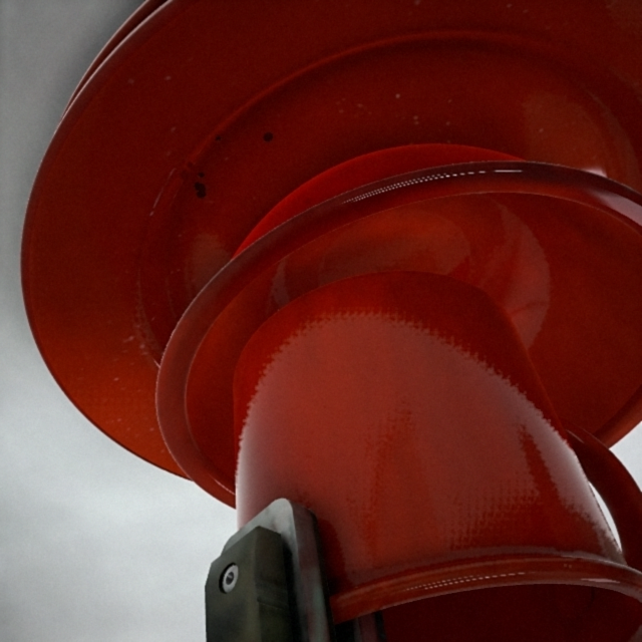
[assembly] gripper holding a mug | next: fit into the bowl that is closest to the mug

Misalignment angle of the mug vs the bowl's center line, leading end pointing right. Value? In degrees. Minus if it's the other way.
0.9
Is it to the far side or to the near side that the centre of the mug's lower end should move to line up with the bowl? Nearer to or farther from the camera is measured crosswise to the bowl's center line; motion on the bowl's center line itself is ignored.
far side
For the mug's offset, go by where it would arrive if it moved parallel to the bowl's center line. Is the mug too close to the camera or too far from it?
Too close
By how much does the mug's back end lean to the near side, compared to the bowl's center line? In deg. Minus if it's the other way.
-0.5
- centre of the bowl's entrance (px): (434, 396)
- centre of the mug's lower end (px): (375, 370)
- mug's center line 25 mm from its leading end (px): (392, 444)
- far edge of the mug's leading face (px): (399, 442)
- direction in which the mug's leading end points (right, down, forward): [-0.13, -0.72, 0.68]
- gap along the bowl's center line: 4.1 mm
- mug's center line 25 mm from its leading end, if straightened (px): (394, 443)
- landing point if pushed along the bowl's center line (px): (372, 359)
